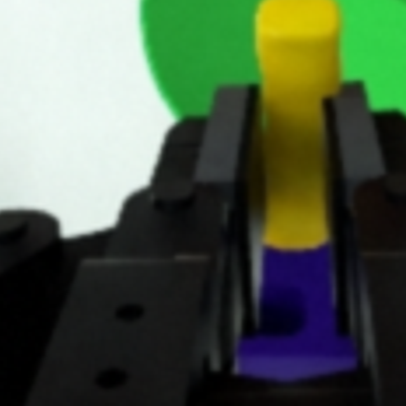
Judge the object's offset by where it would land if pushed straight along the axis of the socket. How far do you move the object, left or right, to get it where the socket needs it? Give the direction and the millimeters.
4.1 mm left
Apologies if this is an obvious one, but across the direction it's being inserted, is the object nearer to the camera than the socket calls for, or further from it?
further
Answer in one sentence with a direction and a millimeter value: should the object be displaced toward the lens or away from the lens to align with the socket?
It should be displaced 1.8 mm toward the lens.
